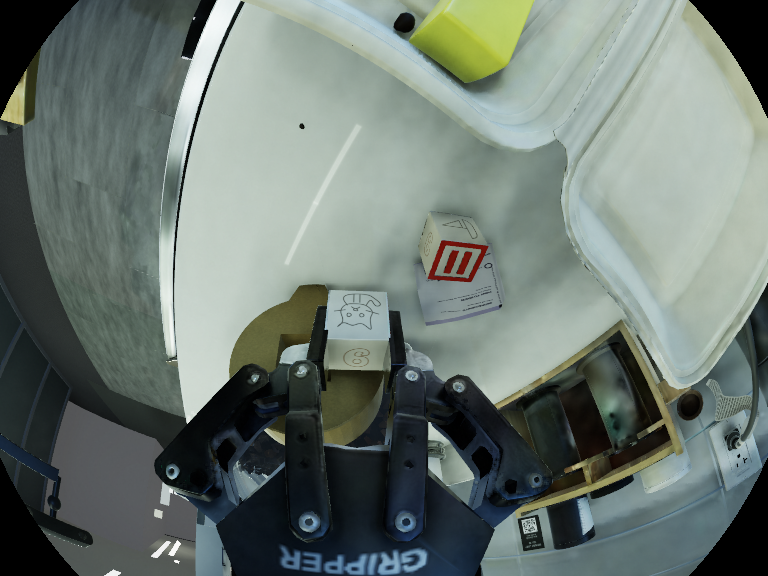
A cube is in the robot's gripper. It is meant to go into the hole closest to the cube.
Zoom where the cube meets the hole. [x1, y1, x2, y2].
[260, 170, 520, 430]
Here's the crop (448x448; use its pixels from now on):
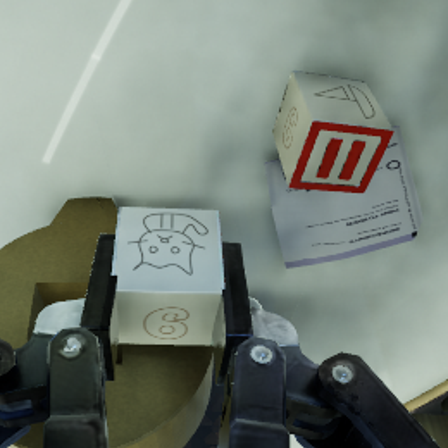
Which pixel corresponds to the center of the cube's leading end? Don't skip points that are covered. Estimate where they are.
[165, 304]
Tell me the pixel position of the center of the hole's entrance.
[75, 321]
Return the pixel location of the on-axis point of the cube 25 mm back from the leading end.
[167, 257]
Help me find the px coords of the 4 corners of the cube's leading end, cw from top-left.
[121, 265], [209, 268], [213, 346], [115, 344]
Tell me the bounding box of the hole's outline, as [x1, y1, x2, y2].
[23, 281, 124, 364]
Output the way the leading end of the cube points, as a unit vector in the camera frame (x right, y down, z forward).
[-0.10, 0.69, 0.72]
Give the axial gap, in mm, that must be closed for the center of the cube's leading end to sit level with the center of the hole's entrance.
12 mm
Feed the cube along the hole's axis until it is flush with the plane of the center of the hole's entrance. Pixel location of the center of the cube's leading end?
[166, 324]
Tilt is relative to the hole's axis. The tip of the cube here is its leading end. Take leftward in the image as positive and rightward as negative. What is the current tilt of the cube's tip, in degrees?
3°
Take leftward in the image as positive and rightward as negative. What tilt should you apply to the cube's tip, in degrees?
-3°
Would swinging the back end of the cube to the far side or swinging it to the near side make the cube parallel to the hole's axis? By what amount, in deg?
far side, 2 degrees
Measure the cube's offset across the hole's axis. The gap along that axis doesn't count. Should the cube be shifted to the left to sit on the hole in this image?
Yes
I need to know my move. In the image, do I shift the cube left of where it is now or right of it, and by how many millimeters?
Left of it, 31 mm
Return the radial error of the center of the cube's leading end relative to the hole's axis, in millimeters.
32 mm
